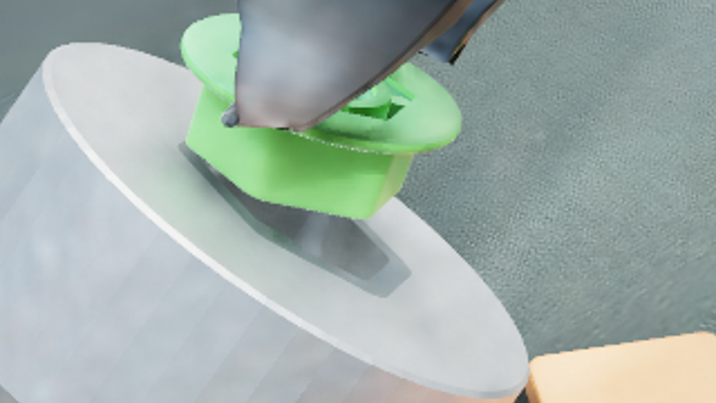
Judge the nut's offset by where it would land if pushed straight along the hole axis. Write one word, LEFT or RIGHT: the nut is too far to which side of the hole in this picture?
LEFT

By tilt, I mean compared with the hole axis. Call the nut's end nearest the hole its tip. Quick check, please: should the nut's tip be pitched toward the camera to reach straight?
Yes

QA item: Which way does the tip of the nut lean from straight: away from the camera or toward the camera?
The tip leans 8° away from the camera.

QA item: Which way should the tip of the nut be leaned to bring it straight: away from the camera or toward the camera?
The tip should be leaned 8° toward the camera.

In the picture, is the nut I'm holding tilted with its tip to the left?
No

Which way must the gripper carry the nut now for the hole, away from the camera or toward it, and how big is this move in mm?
Away from the camera, 5.4 mm.

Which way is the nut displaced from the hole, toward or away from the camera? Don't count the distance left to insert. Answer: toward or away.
toward

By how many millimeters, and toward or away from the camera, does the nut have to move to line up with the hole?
5.4 mm away from the camera.
